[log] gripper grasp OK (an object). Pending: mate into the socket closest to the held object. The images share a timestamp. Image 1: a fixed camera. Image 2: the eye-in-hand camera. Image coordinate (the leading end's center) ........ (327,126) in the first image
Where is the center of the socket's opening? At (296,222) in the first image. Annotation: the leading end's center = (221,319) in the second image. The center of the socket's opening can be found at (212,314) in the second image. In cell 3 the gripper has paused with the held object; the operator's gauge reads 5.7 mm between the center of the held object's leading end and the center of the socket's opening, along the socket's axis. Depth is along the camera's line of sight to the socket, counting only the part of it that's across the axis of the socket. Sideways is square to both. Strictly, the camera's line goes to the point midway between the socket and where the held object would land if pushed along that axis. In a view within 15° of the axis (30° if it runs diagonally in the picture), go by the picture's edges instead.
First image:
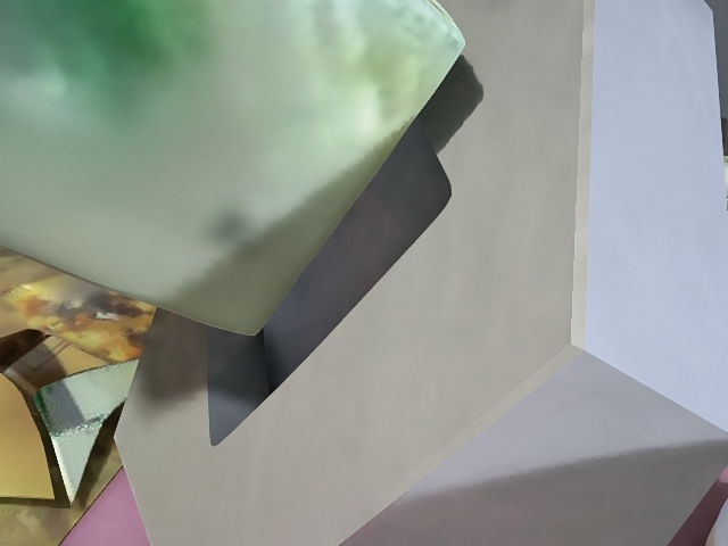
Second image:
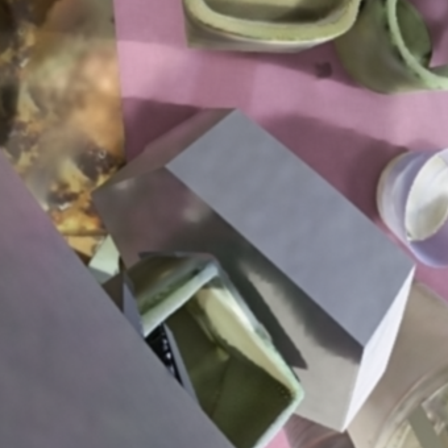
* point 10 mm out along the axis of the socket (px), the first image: (258,201)
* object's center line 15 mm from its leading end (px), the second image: (194,343)
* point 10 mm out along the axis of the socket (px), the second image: (198,330)
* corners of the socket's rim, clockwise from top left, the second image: (133,249), (213,252), (304,386), (212,353)
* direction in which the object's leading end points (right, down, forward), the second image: [0.75, -0.57, 0.33]
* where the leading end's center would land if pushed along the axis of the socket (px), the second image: (230,309)
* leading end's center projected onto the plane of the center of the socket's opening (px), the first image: (347,139)
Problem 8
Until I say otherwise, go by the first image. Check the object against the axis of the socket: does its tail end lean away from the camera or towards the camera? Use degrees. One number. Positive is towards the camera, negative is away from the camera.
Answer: -3
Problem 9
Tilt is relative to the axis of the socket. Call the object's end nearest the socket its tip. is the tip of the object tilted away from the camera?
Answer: no
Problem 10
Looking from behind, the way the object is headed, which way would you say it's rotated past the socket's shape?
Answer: Counterclockwise.
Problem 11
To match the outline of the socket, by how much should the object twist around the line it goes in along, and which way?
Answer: Clockwise, 3°.
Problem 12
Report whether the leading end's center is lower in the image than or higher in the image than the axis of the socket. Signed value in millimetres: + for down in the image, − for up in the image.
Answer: -21
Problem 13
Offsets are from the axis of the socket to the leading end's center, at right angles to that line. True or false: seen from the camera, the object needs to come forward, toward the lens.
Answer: False
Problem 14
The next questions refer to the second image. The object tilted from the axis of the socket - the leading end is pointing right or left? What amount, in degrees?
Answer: 3° right
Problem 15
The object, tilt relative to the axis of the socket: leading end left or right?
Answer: right
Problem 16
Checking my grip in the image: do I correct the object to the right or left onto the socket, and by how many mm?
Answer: Left, 4 mm
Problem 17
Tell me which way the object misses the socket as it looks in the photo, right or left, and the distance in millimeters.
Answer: Right, 4 millimeters
